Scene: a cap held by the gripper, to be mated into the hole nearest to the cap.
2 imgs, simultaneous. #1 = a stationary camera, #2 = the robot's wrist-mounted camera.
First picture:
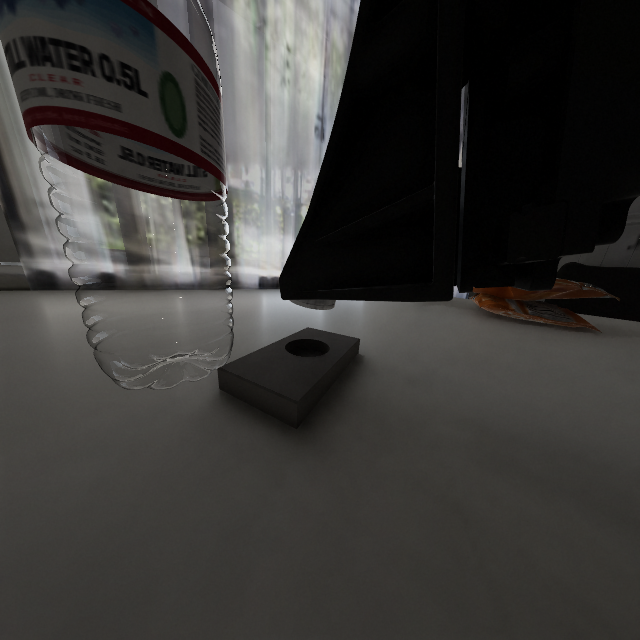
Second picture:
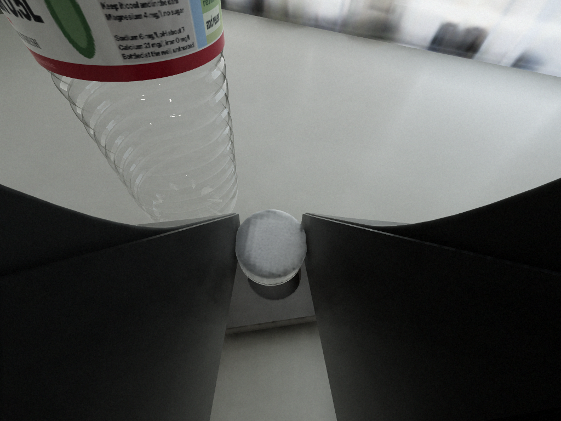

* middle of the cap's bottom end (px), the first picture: [311, 301]
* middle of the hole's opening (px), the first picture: [307, 346]
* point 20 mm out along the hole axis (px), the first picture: [308, 318]
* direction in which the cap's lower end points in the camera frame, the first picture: [-0.20, 0.91, 0.37]
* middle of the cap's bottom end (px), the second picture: [270, 251]
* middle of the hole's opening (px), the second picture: [274, 272]
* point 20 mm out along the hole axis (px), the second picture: [275, 255]
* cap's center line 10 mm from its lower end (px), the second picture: [271, 244]
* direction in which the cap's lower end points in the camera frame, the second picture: [-0.05, 0.44, 0.90]
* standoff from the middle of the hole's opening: 31.7 mm
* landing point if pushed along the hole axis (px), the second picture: [269, 278]
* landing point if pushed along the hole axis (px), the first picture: [309, 349]
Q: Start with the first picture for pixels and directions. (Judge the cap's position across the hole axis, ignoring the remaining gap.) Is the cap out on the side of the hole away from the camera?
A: No
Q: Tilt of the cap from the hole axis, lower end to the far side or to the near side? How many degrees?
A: 7.3° to the far side
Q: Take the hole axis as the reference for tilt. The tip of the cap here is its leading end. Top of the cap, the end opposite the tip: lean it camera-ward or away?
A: Away
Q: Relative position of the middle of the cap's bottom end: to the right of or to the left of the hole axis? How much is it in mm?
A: 1.2 mm right
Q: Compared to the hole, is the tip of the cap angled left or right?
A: Left.
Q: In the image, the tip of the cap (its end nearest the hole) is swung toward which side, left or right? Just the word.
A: left
